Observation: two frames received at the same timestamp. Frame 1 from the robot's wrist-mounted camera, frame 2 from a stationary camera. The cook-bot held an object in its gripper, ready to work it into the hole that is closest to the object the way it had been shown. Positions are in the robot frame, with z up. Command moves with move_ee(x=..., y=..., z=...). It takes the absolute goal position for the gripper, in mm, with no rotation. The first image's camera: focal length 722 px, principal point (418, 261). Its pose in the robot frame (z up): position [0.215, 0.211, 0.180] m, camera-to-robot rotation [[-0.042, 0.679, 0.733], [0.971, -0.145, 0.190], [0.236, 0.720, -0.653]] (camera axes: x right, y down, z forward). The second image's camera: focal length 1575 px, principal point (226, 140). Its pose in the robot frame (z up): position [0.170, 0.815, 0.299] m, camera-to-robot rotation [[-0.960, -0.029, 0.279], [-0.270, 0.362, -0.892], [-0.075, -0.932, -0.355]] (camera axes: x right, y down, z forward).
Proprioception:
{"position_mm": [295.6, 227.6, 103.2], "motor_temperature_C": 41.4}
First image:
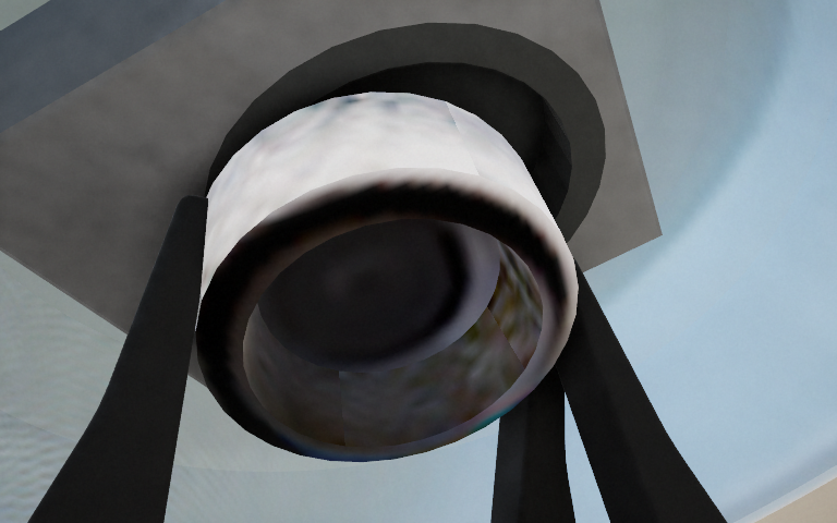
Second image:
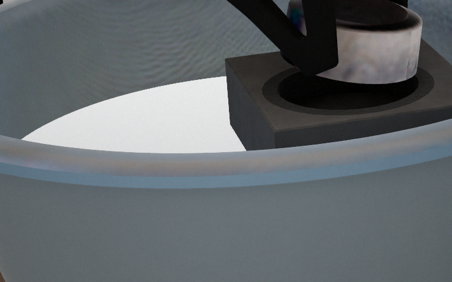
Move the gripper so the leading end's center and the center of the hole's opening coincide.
move_ee(x=294.5, y=236.1, z=95.2)

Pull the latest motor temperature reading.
41.4 C
